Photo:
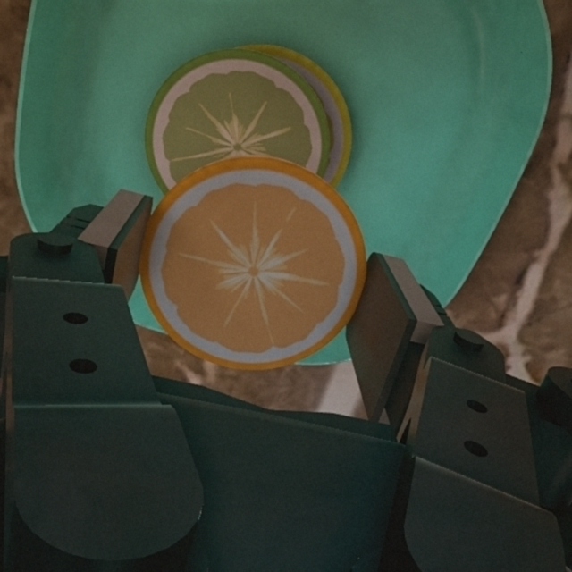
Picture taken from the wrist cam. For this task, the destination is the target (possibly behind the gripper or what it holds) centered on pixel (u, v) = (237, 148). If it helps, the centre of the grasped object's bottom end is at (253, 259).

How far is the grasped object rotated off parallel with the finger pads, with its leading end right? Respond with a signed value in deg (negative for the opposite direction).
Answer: -1

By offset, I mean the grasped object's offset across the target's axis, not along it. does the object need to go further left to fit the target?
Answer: yes

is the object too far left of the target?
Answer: no

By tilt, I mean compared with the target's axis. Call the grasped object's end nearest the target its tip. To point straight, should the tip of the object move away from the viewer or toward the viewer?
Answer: toward

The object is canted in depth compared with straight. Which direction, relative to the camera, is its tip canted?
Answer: Away from the camera

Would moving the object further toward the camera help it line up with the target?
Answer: Yes

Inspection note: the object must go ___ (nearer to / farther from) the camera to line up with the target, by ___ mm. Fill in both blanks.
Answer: Nearer to, 16 mm

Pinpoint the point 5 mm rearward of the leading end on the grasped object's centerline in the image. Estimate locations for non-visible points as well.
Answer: (253, 266)

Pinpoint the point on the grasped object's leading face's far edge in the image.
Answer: (242, 351)

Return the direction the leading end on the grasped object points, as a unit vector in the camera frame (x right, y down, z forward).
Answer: [-0.05, -0.38, 0.92]

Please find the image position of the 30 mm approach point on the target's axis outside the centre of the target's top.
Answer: (231, 183)

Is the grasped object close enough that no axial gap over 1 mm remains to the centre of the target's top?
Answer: no

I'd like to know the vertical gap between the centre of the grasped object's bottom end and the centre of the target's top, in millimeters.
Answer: 35 mm

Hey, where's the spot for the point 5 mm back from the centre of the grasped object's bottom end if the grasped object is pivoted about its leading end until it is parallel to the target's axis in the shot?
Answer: (253, 268)

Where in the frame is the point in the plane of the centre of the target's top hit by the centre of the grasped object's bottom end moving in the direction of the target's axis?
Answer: (256, 205)
